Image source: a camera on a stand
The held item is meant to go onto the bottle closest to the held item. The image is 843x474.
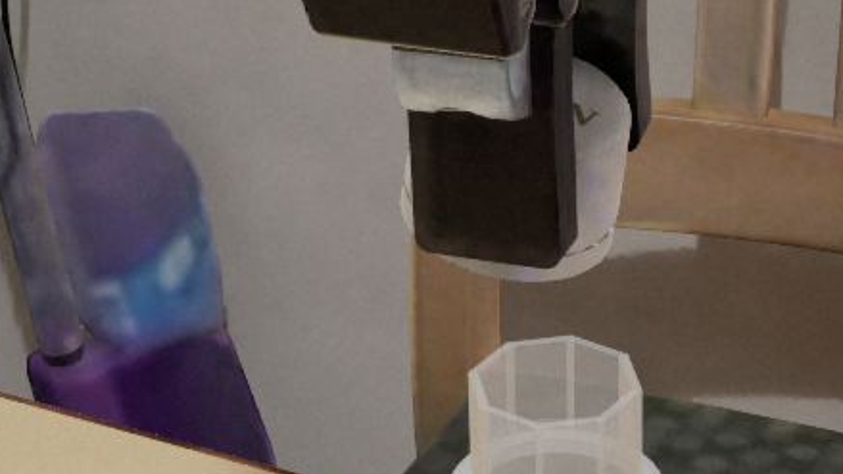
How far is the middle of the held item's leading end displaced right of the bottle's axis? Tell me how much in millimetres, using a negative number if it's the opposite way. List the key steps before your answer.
Lower end at [505, 219], bottle at [554, 381]
Gap along the axis ≈ 26.4 mm
Pushed straight on, it lands at [509, 373]
Its miss has a component of 45.0 px left
Scale that way ≈ 6.82 px/mm
Offset = 45.0 / 6.82 = 6.6 mm
Final answer: -6.6

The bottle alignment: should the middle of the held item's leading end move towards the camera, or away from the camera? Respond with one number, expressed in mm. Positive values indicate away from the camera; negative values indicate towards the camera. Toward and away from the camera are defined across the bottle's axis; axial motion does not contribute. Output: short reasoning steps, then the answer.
Lower end at [505, 219], bottle at [554, 381]
Gap along the axis ≈ 26.4 mm
Pushed straight on, it lands at [509, 373]
Its miss has a component of 8.5 px away from the camera
Scale that way ≈ 3.66 px/mm
Offset = 8.5 / 3.66 = 2.3 mm
Final answer: -2.3

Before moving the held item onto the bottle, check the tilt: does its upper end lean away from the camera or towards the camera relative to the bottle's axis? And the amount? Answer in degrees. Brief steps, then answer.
If it were straight, the held item would be seen about 60° from end-on
It's seen about 57° from end-on
Its upper end leans 60 - 57 = 3° towards the camera, so its lower end points away from the camera
Final answer: towards, 3°

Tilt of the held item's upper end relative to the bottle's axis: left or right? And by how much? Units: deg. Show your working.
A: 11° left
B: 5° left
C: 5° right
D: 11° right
Lower end at [505, 219]
10 mm back along its center line: [517, 160]
If it were straight, that would be at [504, 158]
The difference has a component of 13.2 px right
At about 7.06 px/mm, that's 13.2 / 7.06 = 1.9 mm
Its upper end leans asin(1.9 / 10) = 11° that way, so its lower end points left
Final answer: D
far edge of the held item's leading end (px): [506, 161]
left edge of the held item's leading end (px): [398, 204]
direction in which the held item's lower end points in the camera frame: [-0.13, 0.81, 0.58]
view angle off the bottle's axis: 57°
